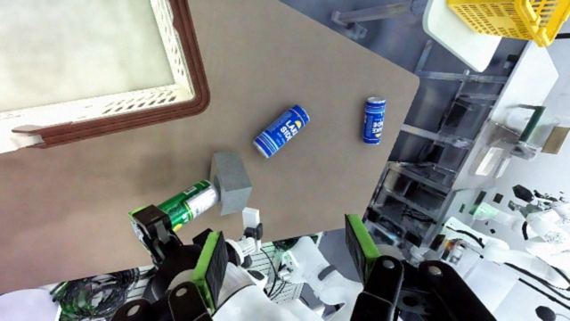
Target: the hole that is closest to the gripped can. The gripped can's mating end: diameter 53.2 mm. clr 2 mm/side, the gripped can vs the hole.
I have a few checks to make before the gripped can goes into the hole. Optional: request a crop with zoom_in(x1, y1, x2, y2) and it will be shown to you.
zoom_in(90, 120, 230, 260)
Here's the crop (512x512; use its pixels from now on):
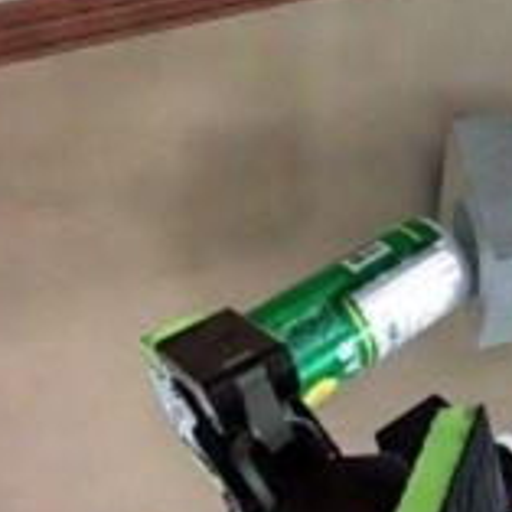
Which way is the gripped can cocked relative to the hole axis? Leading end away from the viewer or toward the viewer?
Away
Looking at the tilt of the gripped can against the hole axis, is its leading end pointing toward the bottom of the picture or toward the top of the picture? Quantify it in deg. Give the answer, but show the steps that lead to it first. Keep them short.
Leading end at (440, 256)
50 mm back along its center line: (359, 307)
If it were straight, that would be at (339, 275)
The difference has a component of 35.1 px toward the bottom of the picture
At about 2.0 px/mm, that's 35.1 / 2.0 = 17.6 mm
Its tail end leans asin(17.6 / 50) = 21° that way, so its leading end points toward the top of the picture
Final answer: Up, 21 degrees
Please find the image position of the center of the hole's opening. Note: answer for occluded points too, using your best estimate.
(465, 248)
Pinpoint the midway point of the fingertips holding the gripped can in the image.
(190, 378)
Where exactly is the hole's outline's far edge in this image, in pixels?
(454, 250)
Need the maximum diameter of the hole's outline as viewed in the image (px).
105 px
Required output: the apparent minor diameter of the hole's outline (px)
23 px
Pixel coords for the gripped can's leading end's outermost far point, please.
(422, 264)
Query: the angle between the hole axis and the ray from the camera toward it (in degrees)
78 degrees
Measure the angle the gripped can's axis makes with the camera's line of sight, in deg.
64 degrees
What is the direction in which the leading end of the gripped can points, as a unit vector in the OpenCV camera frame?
[0.56, -0.41, 0.72]
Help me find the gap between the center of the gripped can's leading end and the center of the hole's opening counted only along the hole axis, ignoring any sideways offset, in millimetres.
12.9 mm
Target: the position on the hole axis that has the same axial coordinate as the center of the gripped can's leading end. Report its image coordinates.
(441, 252)
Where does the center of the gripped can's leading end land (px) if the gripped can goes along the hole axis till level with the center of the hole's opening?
(465, 252)
